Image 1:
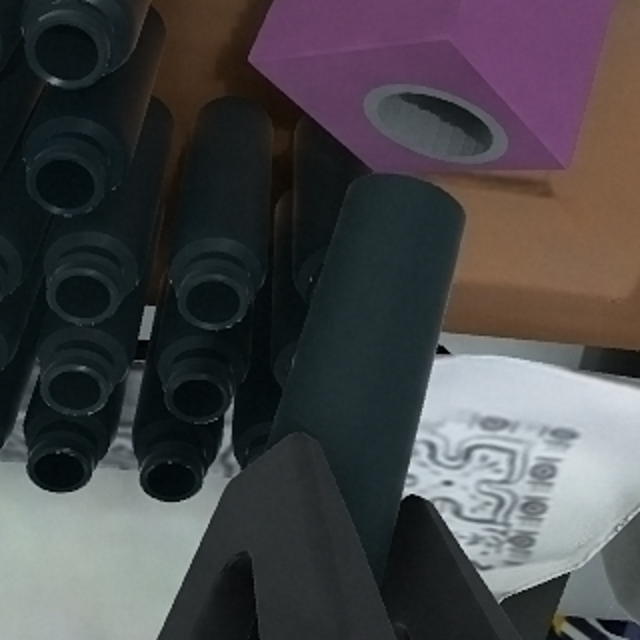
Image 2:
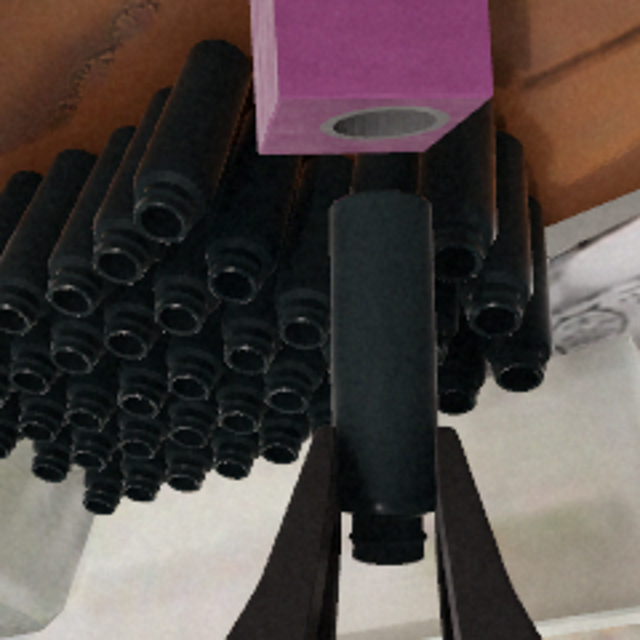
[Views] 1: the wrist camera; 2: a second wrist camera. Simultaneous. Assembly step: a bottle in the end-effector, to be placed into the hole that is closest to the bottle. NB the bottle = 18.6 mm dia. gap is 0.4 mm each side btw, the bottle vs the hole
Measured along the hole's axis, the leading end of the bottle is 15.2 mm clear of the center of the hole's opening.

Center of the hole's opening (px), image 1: (434, 125)
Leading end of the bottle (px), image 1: (407, 203)
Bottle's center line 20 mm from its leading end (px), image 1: (374, 323)
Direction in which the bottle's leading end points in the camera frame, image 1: [0.26, -0.80, 0.54]
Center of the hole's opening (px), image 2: (384, 124)
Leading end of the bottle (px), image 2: (380, 204)
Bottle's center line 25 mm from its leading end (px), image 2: (383, 337)
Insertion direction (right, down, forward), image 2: [-0.06, -1.00, 0.01]
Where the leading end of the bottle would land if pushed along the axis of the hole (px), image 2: (375, 122)
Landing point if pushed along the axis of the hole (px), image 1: (436, 118)

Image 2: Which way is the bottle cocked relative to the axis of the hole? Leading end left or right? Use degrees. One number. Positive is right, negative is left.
2

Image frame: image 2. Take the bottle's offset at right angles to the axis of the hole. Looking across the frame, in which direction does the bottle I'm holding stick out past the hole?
To the left.

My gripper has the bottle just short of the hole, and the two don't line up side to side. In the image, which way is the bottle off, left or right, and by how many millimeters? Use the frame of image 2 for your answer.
Left, 1.6 mm

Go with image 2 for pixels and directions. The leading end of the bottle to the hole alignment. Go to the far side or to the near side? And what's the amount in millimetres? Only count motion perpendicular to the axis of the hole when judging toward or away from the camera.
Far side, 2.2 mm

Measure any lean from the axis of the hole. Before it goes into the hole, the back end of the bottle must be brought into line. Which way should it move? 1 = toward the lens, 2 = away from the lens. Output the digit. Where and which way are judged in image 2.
2

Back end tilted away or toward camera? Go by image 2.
toward

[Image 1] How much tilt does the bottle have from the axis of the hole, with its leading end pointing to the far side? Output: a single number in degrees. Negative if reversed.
8

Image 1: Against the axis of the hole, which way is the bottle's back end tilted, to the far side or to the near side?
Near side
